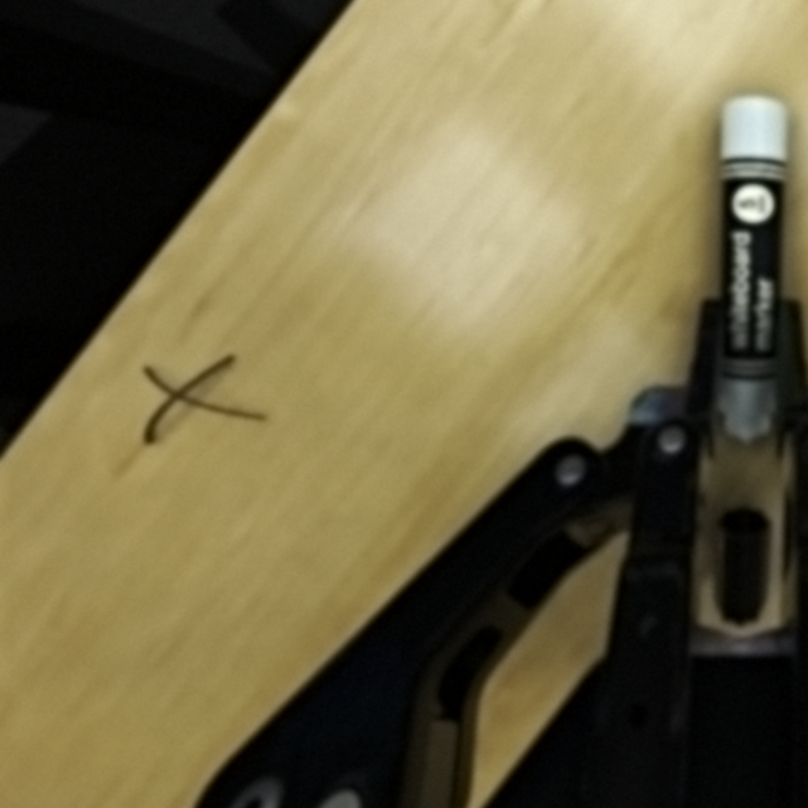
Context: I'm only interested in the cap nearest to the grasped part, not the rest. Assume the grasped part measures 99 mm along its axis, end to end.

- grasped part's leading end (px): (746, 442)
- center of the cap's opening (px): (743, 521)
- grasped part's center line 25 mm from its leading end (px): (748, 359)
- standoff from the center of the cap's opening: 23.2 mm
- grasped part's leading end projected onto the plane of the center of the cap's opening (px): (743, 518)

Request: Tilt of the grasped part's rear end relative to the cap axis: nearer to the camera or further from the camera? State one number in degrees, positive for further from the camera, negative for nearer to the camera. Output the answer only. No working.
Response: -1

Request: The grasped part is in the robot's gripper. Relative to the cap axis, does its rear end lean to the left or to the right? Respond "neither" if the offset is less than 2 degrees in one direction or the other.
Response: neither
